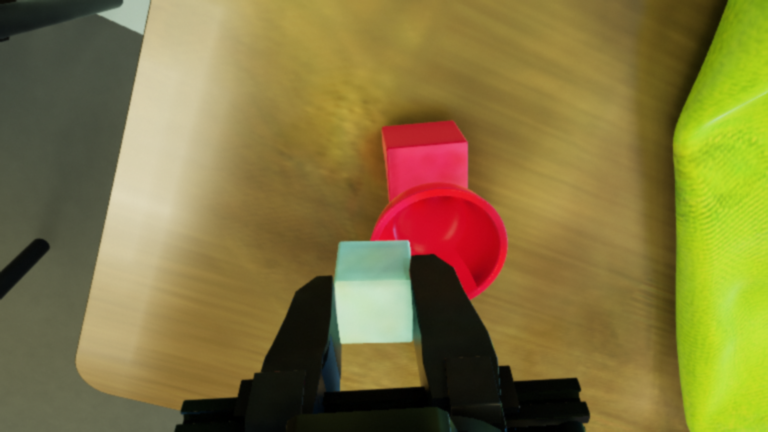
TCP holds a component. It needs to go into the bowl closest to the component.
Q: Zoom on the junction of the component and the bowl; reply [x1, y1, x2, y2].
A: [120, 22, 530, 432]
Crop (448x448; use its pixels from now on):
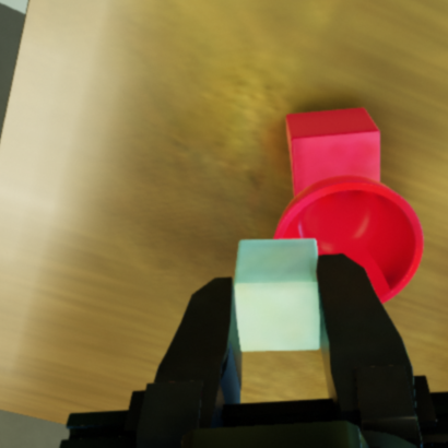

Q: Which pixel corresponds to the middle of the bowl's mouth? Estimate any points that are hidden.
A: [348, 252]

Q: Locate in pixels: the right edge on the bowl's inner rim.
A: [416, 238]

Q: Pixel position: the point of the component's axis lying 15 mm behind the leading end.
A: [278, 300]

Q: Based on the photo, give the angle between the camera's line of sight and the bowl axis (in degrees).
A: 33

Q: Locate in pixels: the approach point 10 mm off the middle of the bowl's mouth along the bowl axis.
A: [354, 270]

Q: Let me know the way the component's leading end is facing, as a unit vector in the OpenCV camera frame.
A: [-0.01, -0.46, 0.89]

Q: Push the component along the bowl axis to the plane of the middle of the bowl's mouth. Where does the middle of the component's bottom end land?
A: [278, 267]

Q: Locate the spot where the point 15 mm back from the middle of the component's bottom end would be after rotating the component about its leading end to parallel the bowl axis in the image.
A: [281, 299]

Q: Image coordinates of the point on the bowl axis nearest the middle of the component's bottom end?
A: [349, 255]

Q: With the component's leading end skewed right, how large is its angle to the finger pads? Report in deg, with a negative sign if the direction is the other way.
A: 0

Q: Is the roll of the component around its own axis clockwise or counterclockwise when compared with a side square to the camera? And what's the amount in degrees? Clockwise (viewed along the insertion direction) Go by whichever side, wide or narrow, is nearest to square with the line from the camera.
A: 2° counterclockwise

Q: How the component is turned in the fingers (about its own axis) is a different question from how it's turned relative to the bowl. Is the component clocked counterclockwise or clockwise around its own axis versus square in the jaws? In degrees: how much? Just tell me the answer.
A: 3° clockwise

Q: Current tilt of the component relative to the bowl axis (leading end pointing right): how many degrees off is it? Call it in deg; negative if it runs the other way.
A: 4
